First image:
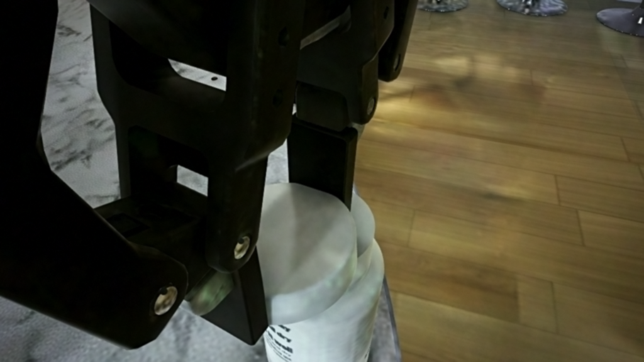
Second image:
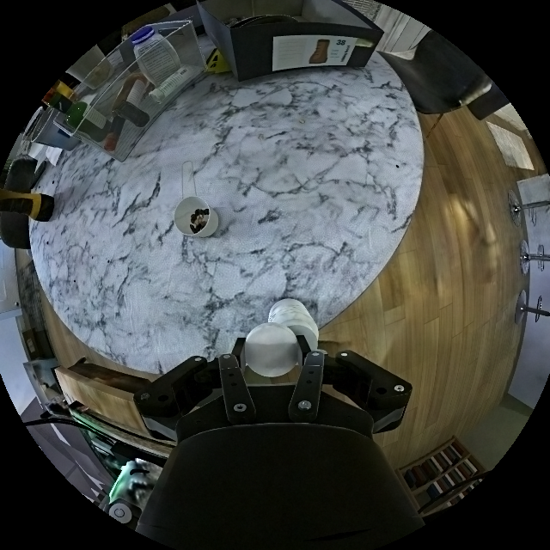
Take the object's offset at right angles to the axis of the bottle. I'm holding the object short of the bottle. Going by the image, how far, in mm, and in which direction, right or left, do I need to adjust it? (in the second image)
21.2 mm, right
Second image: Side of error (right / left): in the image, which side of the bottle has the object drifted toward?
Left
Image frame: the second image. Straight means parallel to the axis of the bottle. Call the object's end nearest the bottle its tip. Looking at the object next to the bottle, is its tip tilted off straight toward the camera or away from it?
Its tip is tilted off away from the camera.
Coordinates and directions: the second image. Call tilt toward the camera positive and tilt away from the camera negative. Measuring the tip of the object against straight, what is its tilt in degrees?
-5°
